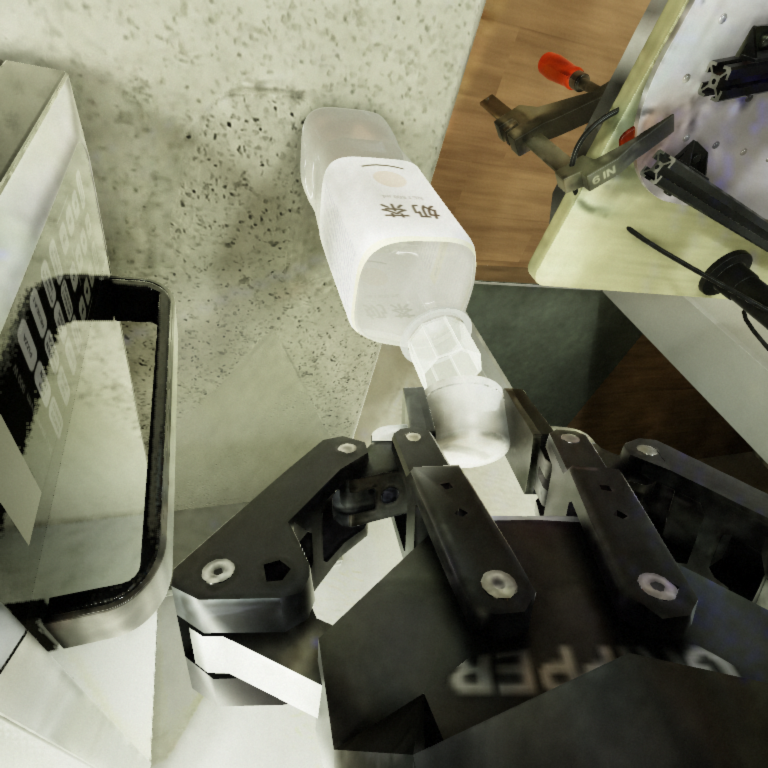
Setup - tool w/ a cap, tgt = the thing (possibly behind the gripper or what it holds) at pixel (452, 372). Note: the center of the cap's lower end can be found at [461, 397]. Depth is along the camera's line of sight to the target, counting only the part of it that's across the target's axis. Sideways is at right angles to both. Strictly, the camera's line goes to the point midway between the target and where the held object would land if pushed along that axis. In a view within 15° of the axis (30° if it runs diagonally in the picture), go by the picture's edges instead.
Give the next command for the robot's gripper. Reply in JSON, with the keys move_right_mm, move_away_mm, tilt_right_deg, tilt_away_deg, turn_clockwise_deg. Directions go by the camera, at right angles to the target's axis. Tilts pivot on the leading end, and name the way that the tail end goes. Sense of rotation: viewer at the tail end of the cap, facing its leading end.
{"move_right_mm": 1.2, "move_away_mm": 2.4, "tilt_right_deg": 18, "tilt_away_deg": -3, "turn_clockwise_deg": 0}
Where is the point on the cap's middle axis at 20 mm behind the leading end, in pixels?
[465, 446]
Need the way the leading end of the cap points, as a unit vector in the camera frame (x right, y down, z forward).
[0.01, -0.85, 0.52]
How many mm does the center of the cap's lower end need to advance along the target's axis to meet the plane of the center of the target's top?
13.9 mm
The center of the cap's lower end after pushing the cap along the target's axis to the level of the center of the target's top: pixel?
[447, 370]
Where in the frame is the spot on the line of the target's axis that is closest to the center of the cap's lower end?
[465, 398]
